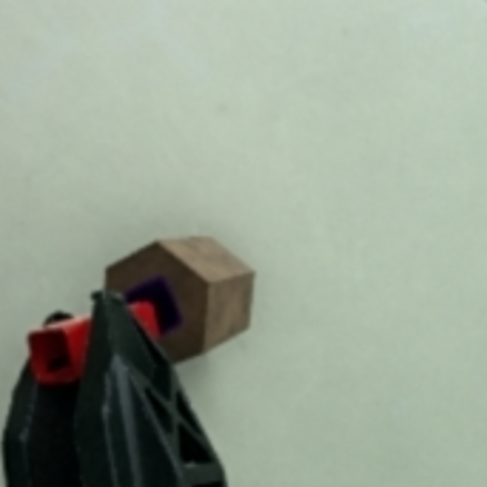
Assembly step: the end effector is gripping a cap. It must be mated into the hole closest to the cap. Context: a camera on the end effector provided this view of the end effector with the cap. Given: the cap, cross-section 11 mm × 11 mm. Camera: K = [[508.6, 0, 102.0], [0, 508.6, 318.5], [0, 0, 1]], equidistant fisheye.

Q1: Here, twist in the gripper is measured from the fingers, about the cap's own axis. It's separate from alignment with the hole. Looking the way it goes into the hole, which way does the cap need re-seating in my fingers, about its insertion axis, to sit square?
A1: Counterclockwise
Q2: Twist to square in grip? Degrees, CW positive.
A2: -12.6°
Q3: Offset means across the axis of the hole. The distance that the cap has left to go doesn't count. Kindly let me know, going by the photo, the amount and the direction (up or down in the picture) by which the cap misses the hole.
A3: Down, 3 mm
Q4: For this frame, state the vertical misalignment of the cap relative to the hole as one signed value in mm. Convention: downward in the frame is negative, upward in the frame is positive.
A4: -3 mm
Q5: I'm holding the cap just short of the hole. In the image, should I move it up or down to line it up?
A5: up
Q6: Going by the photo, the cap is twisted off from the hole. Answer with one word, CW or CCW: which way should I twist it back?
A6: CCW
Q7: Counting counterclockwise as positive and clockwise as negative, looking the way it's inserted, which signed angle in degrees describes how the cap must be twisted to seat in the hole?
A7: 13.5°
